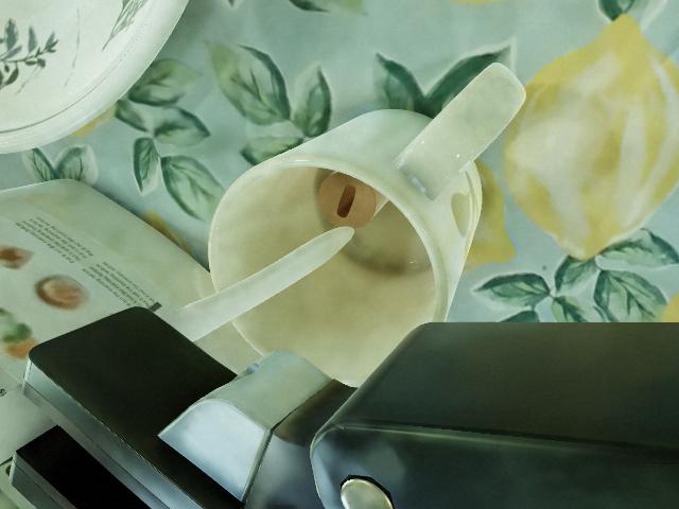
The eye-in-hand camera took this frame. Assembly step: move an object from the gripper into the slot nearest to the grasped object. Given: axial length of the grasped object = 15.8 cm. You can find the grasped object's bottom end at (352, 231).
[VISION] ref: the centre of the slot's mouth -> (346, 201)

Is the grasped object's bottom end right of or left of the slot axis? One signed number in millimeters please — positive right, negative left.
5
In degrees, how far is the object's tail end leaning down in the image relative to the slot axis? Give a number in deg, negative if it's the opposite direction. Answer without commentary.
-8.0
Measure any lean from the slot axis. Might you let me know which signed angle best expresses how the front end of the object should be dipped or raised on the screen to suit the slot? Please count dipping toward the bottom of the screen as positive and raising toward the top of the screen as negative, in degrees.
-8.0°
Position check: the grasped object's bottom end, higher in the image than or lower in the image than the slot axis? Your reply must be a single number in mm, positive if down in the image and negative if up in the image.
8
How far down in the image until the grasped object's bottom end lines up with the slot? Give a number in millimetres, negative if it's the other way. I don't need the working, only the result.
-8
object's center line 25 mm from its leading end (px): (323, 248)
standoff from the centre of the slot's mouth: 9 mm
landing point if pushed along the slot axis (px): (359, 223)
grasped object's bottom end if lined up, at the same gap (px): (338, 208)
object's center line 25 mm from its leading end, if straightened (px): (327, 258)
